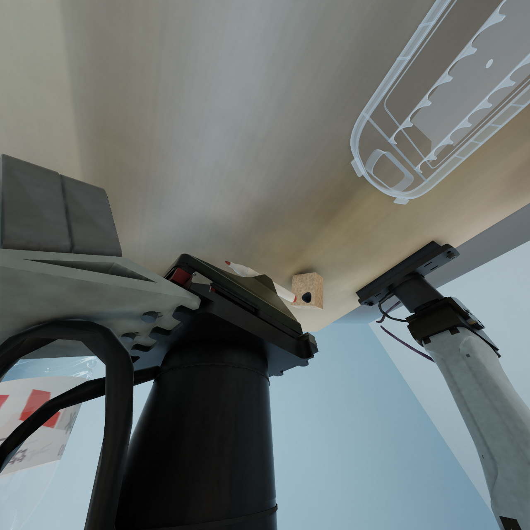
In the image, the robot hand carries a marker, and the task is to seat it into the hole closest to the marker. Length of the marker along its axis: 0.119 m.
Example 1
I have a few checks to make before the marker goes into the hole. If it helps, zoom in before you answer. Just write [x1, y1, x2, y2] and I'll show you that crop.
[240, 240, 340, 340]
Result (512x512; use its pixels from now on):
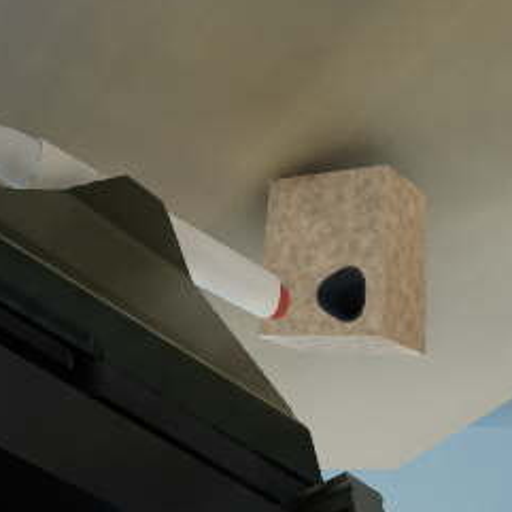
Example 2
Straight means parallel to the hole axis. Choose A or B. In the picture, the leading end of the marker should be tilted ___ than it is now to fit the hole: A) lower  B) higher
B
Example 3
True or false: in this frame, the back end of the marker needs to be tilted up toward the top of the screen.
False
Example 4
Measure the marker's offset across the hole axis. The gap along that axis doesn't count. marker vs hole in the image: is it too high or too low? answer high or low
low
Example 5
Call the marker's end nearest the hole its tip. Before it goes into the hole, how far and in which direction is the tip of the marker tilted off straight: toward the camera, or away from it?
4° toward the camera
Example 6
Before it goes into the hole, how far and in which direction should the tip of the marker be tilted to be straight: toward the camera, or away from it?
4° away from the camera
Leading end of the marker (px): [276, 302]
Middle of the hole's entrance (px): [342, 294]
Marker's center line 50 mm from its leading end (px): [158, 238]
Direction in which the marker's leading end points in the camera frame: [0.67, 0.44, 0.59]
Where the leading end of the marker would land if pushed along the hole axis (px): [330, 325]
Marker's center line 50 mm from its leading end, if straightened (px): [162, 255]
